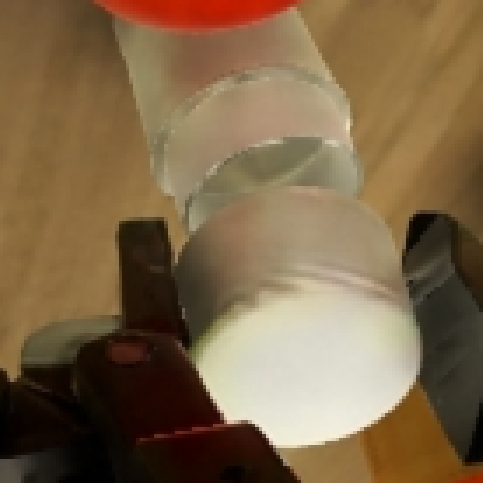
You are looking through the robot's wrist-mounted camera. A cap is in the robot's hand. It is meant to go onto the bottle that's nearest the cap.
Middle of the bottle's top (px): x=274, y=202
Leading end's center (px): x=285, y=273
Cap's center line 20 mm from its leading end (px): x=308, y=377
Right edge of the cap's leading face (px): x=395, y=241
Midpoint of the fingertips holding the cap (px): x=280, y=268
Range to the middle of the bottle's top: 18.0 cm
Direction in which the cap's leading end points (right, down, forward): [-0.06, -0.68, 0.73]
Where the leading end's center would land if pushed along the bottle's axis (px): x=257, y=194
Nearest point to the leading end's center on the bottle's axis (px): x=302, y=280
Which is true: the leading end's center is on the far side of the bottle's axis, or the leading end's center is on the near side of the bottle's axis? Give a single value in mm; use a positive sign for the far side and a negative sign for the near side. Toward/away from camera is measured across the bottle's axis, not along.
-3.4
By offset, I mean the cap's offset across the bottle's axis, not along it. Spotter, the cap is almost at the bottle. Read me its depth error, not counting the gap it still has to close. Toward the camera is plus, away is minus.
+3.4 mm
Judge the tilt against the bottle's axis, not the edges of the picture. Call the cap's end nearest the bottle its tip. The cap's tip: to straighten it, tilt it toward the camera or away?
Toward, by 12.3°.
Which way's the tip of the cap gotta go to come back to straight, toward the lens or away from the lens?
Toward
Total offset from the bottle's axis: 3.9 mm
